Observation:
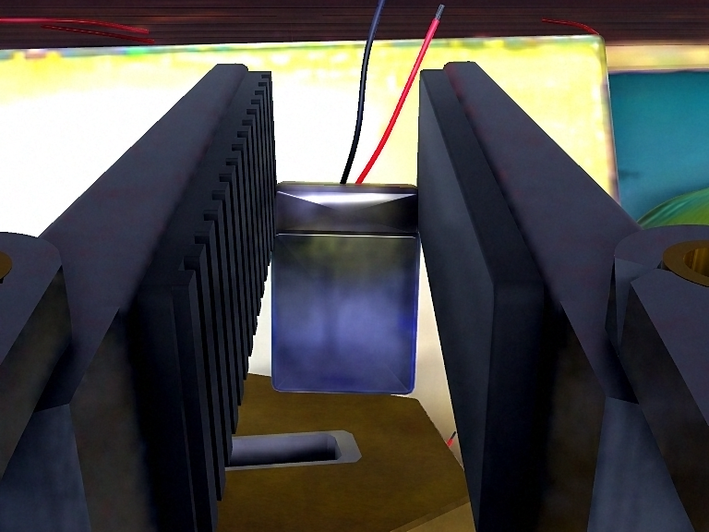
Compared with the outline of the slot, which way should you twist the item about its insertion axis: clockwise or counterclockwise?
Twist it counterclockwise.
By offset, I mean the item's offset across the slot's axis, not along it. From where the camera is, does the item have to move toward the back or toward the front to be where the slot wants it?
back
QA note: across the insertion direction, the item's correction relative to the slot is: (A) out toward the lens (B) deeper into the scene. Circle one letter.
B
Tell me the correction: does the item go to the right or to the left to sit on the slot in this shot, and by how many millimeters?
To the left, 11.8 millimeters
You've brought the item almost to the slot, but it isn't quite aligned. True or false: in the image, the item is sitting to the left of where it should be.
False
